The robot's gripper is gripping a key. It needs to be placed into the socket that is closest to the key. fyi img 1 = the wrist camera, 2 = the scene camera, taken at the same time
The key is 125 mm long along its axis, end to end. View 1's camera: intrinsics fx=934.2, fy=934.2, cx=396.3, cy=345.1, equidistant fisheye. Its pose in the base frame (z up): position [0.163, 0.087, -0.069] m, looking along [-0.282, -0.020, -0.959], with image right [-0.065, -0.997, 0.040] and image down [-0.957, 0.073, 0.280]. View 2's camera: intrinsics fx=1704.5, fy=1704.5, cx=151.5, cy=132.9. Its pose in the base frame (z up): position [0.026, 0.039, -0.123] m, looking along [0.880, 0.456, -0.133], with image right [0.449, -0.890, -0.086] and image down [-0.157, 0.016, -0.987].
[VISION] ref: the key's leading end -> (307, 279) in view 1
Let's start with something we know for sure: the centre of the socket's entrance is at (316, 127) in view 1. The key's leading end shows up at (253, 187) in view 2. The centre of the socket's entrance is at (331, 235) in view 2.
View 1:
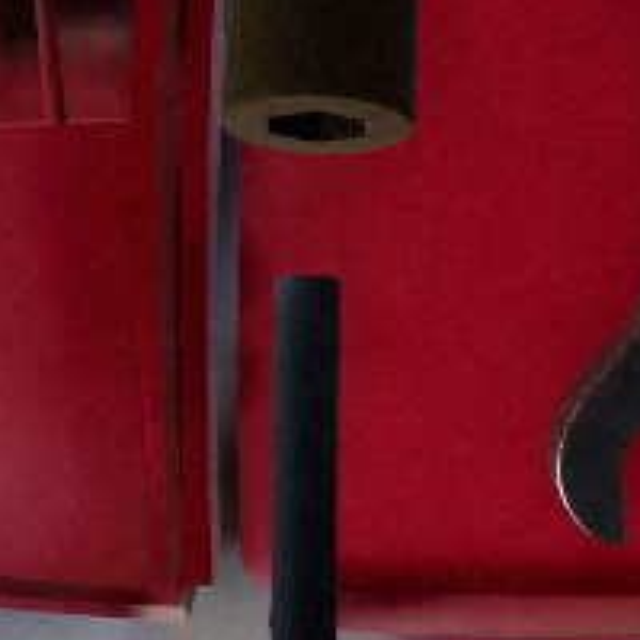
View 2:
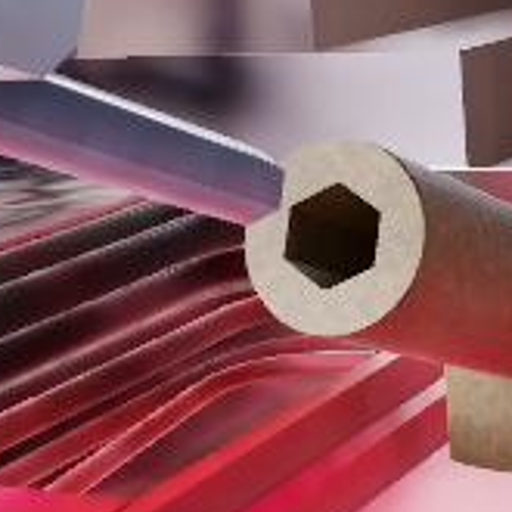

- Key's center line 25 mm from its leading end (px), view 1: (307, 577)
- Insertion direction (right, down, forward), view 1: [0.03, -1.00, 0.07]
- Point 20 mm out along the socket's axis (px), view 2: (212, 196)
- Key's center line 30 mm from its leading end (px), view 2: (33, 113)
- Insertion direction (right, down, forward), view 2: [0.54, 0.20, 0.82]
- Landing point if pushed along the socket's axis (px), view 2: (332, 215)
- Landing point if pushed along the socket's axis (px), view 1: (314, 121)
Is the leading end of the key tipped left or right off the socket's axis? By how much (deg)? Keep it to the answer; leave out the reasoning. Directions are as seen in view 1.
Left, 1.4 deg
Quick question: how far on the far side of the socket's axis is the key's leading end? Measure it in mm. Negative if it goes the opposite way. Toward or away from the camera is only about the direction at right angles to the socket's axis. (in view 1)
-1.8
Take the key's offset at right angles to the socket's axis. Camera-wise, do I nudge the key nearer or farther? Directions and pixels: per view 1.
farther
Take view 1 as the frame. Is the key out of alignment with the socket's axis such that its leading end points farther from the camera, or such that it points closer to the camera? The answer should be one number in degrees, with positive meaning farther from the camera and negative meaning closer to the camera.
-0.6
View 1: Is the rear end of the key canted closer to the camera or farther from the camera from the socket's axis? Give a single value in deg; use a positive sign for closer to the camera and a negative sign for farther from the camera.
-0.6
